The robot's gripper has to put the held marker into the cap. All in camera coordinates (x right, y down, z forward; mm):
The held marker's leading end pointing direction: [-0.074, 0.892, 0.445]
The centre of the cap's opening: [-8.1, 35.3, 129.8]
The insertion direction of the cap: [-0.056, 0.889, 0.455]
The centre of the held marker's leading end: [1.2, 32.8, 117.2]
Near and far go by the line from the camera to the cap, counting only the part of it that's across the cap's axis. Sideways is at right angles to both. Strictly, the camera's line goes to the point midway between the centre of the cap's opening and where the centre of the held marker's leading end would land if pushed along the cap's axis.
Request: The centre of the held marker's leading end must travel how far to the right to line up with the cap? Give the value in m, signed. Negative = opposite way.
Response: -0.0090
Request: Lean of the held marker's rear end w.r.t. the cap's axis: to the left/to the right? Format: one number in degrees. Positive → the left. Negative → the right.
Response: -1.0
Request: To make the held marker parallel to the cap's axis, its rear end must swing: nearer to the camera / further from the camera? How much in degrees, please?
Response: nearer, 0.6°
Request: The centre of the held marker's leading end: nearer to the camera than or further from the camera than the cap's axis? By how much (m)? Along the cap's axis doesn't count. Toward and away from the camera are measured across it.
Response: nearer, 0.0100 m
